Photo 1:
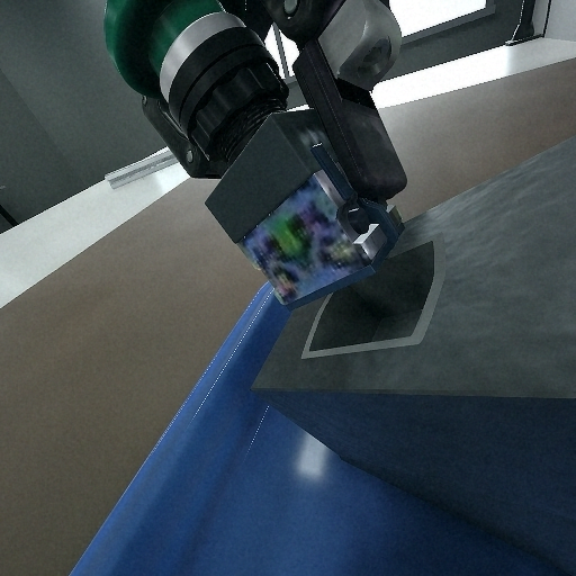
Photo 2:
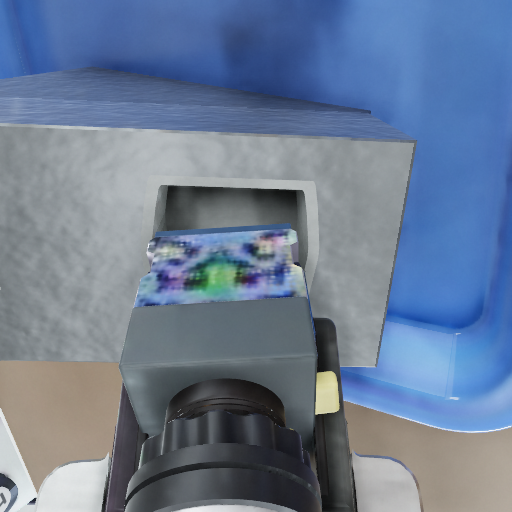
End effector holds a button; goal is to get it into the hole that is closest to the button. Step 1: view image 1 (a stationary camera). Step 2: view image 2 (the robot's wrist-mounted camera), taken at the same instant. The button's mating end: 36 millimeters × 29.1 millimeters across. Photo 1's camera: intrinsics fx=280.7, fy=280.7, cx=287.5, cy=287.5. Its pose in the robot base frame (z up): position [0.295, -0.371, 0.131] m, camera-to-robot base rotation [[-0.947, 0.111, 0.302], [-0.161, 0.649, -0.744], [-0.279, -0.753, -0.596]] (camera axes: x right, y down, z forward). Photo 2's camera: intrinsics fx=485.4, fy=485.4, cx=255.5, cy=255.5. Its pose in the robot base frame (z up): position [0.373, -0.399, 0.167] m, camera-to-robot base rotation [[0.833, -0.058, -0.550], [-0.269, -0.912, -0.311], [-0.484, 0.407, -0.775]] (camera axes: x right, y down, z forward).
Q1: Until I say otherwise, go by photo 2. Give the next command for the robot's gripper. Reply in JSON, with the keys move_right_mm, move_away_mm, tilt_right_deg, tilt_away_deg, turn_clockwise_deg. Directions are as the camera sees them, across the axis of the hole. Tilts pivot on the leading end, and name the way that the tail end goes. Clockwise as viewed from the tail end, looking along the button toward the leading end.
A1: {"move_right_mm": 0.2, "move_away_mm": -2.0, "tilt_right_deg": -1, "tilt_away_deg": -14, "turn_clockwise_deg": 6}

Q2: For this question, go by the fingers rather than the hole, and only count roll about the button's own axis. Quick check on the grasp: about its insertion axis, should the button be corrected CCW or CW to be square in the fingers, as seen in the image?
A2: CW

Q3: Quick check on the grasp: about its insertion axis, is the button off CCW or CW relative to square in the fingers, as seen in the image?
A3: CCW
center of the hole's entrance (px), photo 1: (367, 299)
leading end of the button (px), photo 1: (347, 270)
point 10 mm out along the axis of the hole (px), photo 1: (345, 276)
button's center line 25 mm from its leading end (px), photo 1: (296, 197)
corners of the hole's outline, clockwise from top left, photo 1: (337, 279), (441, 236), (422, 334), (303, 352)
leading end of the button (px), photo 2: (228, 274)
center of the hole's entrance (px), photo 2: (230, 250)
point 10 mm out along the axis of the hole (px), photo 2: (229, 266)
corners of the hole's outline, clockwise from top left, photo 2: (149, 184), (313, 190), (302, 308), (154, 304)
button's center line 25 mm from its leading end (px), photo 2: (227, 355)
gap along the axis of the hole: 10.5 mm
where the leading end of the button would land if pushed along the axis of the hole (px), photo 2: (229, 257)
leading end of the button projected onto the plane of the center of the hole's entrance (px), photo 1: (369, 293)

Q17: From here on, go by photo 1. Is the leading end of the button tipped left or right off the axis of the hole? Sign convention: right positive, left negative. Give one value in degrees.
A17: -9.0
